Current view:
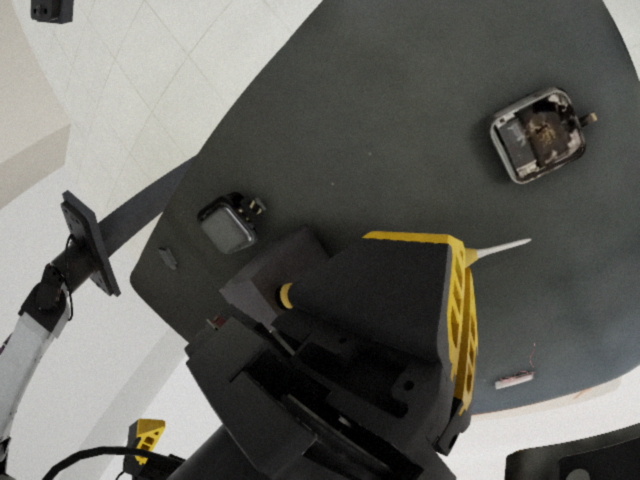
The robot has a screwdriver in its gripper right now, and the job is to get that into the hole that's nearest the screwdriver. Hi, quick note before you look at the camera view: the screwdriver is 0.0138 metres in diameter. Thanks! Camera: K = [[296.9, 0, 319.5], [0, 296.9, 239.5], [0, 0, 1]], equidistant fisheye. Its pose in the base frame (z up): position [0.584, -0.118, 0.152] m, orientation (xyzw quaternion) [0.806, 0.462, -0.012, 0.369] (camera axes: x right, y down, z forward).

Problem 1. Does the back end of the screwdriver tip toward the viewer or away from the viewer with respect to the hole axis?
away
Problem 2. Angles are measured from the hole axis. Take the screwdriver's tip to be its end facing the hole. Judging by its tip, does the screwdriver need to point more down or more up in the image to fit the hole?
down
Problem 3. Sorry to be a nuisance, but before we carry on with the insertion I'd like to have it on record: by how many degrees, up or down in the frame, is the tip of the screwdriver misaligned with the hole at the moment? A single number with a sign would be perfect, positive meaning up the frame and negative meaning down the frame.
+3.1°
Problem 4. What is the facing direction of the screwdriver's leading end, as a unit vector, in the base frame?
[-0.13, -0.99, 0.09]
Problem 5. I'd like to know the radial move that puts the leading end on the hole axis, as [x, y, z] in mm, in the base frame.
[2.0, 0.0, -1.9]
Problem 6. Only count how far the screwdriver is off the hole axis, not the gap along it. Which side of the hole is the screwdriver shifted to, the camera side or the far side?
The camera side, 3 mm.
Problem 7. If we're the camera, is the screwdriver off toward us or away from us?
toward us
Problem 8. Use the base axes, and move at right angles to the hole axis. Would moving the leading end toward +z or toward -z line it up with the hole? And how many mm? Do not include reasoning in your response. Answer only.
-z, 2 mm
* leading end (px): (286, 296)
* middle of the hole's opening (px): (285, 297)
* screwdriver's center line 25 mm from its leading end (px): (324, 289)
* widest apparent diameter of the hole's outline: 26 px
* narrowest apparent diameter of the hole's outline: 19 px
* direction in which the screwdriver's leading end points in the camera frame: [-0.83, 0.25, 0.49]
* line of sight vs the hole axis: 42.8 deg
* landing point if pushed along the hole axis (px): (281, 297)
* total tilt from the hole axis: 9.1 deg
